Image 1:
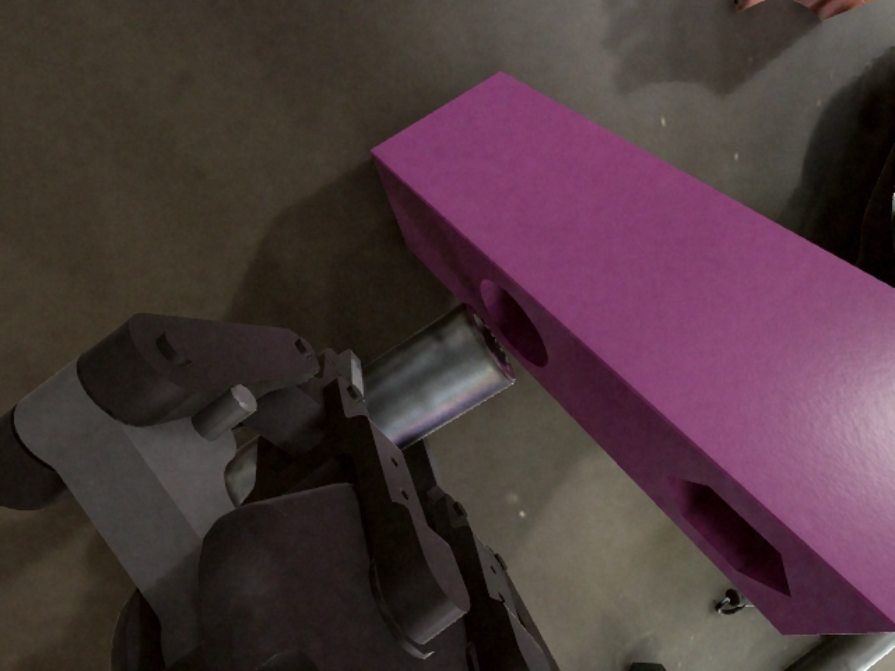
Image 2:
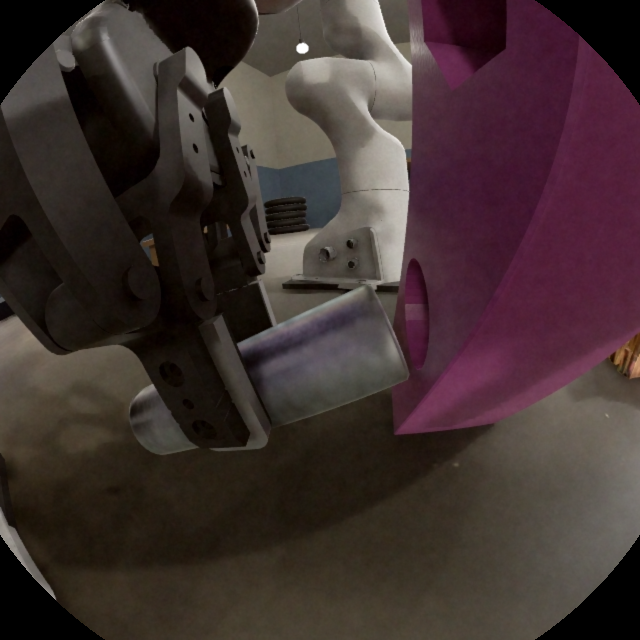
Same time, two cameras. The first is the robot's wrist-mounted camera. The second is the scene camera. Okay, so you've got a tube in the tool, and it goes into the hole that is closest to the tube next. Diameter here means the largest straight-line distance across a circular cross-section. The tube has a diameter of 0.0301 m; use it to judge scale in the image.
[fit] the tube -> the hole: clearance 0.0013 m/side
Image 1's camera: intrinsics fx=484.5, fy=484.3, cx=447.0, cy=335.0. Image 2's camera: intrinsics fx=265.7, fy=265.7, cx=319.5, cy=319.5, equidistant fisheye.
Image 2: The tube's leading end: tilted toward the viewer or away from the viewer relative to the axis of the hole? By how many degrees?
3° toward
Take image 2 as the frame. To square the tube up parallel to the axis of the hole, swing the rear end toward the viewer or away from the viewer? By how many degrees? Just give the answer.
3° toward
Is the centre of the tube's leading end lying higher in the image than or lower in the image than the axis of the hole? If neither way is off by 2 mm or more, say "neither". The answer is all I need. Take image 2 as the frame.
Lower
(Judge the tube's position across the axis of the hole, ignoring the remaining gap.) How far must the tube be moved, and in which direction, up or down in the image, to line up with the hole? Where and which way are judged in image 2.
4.3 mm up
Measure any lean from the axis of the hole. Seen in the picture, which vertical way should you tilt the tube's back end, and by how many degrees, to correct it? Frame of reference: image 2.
Up, 21°
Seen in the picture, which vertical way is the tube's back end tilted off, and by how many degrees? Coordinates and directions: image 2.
Down, 21°
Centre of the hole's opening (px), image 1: [512, 324]
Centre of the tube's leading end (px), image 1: [491, 340]
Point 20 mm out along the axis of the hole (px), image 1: [461, 361]
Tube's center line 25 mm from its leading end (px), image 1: [426, 381]
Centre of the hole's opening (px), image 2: [414, 314]
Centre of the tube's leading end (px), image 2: [390, 330]
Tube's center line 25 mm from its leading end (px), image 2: [313, 362]
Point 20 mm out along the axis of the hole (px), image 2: [347, 317]
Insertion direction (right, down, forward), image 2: [0.99, -0.05, -0.15]
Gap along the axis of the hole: 7.6 mm
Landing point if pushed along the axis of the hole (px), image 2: [415, 328]
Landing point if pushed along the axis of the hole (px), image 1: [509, 327]
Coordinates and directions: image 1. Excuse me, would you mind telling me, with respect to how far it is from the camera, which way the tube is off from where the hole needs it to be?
Too far from the camera
